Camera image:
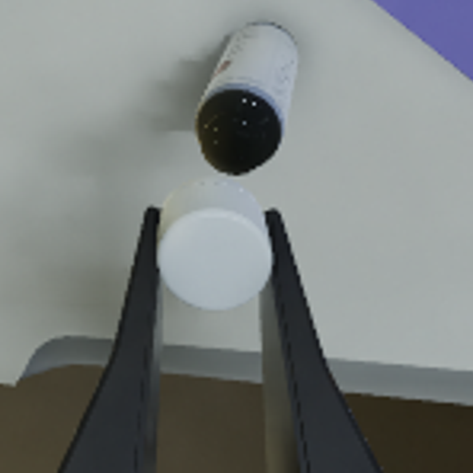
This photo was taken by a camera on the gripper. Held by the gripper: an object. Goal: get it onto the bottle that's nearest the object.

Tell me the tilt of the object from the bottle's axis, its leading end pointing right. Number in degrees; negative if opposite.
-12

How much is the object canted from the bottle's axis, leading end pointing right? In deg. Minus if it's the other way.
-12

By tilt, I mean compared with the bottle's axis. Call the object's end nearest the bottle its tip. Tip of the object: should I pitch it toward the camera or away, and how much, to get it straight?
Toward, 9°

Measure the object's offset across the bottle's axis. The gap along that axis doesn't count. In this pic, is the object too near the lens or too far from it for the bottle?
Too near

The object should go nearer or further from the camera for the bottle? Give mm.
Further, 2.8 mm.
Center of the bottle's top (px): [231, 147]
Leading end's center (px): [211, 223]
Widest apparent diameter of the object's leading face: 105 px
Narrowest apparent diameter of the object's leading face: 93 px
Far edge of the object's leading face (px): [198, 267]
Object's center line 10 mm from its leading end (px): [213, 251]
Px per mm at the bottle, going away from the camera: 3.4
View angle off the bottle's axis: 31 deg
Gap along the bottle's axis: 35.1 mm
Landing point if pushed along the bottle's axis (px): [237, 140]
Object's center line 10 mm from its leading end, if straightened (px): [200, 254]
